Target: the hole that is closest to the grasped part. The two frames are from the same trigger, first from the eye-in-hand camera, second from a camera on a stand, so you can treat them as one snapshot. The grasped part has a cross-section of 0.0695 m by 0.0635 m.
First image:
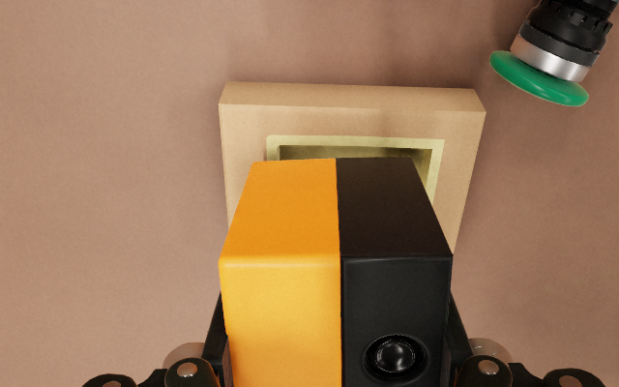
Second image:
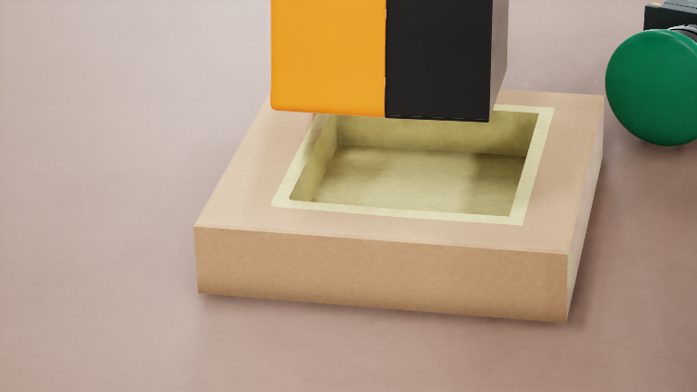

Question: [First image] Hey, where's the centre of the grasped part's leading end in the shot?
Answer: (332, 233)
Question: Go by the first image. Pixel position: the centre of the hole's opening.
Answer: (349, 213)
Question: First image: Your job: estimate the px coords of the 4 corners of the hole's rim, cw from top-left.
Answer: (276, 143), (432, 148), (410, 272), (278, 268)
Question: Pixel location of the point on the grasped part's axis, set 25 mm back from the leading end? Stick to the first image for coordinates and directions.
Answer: (333, 264)
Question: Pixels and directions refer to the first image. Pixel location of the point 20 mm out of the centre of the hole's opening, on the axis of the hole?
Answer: (350, 242)
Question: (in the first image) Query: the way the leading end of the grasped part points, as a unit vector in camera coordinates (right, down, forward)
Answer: [0.03, -0.40, 0.91]
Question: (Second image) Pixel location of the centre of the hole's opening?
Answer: (418, 155)
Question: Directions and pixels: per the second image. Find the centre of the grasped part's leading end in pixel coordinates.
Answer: (393, 92)
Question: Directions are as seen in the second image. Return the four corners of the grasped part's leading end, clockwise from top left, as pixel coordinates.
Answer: (309, 64), (506, 72), (489, 124), (270, 114)
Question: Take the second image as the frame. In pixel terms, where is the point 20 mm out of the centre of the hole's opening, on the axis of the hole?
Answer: (417, 95)
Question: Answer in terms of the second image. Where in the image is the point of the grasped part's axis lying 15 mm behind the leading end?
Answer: (394, 43)
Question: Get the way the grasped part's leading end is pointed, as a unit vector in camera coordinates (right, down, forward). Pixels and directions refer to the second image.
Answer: [-0.01, 0.96, 0.27]
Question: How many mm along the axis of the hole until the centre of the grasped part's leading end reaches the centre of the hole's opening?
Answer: 18.9 mm
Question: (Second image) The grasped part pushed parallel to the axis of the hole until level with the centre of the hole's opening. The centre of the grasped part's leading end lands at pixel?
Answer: (394, 148)
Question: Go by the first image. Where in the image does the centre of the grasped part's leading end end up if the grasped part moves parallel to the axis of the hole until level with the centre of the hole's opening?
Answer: (332, 206)
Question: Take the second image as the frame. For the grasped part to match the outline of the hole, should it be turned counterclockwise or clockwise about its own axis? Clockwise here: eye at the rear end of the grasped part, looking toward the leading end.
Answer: clockwise
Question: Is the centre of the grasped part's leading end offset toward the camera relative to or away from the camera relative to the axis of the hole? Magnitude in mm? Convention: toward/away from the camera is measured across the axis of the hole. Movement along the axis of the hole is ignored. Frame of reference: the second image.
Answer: 4.9 mm away
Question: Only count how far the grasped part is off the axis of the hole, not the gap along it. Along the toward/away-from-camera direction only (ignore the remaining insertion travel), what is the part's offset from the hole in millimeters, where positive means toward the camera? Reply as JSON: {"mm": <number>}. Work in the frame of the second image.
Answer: {"mm": -4.9}
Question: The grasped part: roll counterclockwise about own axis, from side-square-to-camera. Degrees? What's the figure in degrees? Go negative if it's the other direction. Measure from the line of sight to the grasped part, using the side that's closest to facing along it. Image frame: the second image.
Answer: -7
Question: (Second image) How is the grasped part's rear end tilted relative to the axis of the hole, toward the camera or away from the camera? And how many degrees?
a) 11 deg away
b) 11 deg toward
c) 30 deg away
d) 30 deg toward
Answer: a
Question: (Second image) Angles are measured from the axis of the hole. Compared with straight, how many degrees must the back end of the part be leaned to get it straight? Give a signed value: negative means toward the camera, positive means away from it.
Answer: -11°
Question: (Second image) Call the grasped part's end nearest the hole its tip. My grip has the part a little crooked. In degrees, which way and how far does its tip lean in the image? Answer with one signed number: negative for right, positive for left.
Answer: 2°
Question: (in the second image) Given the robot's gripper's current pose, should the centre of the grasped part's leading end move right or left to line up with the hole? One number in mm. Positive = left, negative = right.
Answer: -7.1
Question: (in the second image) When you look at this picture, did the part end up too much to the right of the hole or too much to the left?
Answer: left
